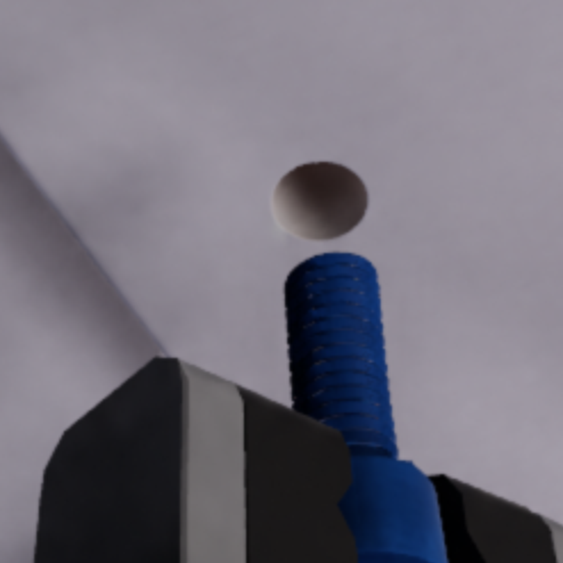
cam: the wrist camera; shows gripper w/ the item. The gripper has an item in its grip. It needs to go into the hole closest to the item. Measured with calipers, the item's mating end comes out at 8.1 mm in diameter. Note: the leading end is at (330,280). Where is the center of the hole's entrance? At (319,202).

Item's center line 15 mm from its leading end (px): (345,437)
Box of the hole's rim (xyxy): [272, 163, 366, 240]
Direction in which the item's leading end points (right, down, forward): [-0.08, -0.77, 0.63]
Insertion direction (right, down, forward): [-0.07, -0.57, 0.82]
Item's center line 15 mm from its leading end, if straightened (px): (343,402)
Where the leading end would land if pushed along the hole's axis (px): (316,144)

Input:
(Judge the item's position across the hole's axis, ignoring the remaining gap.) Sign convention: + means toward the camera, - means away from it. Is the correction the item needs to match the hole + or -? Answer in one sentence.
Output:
The correction is -.

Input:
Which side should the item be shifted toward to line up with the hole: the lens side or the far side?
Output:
the far side

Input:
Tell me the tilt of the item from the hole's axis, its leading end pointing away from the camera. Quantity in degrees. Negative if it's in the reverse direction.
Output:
-16

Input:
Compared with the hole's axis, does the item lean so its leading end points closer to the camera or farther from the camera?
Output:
Closer
